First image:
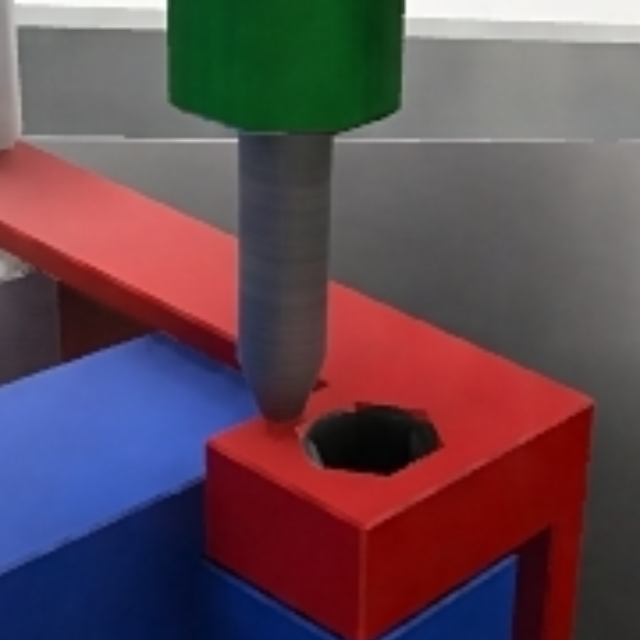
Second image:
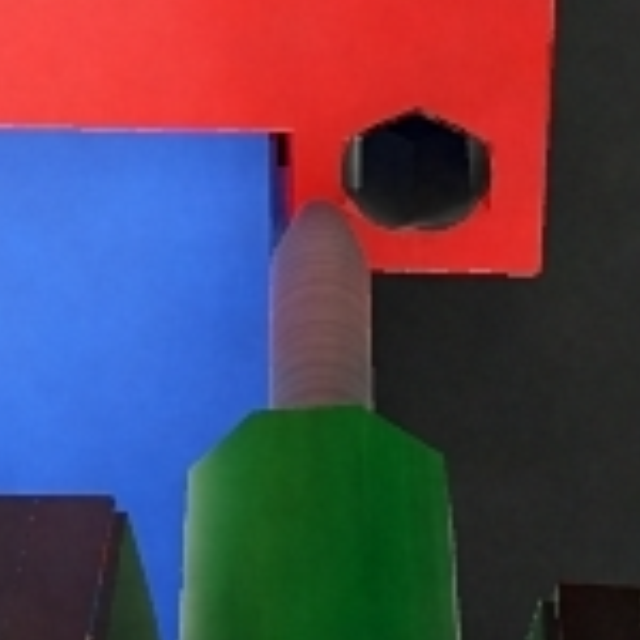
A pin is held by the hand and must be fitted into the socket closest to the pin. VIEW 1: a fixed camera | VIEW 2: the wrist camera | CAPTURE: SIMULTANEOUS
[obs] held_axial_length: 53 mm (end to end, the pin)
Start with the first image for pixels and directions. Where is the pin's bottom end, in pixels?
(281, 414)

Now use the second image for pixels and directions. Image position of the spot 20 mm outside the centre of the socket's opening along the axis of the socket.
(423, 397)

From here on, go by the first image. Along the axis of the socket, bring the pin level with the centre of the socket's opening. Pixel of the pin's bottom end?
(281, 421)

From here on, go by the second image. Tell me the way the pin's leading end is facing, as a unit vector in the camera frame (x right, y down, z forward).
[0.10, -0.51, 0.85]

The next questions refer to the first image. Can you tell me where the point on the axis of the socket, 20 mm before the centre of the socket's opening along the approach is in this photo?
(378, 181)

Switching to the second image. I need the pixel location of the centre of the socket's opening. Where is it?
(415, 175)

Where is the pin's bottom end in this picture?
(319, 214)

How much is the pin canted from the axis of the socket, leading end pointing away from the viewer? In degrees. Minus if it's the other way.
0

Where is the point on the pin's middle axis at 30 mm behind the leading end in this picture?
(321, 572)

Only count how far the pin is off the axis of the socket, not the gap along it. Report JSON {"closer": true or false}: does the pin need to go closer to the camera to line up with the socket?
{"closer": true}

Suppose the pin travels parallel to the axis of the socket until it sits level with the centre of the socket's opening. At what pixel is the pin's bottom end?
(319, 208)

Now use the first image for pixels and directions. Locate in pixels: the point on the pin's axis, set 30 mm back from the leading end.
(287, 14)

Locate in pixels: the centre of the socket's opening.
(370, 437)

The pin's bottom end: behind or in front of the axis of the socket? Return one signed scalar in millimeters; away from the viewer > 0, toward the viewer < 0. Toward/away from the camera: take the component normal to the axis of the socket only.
+2.6

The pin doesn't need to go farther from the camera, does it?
No, it doesn't.

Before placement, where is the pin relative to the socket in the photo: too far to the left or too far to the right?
It's too far to the left.
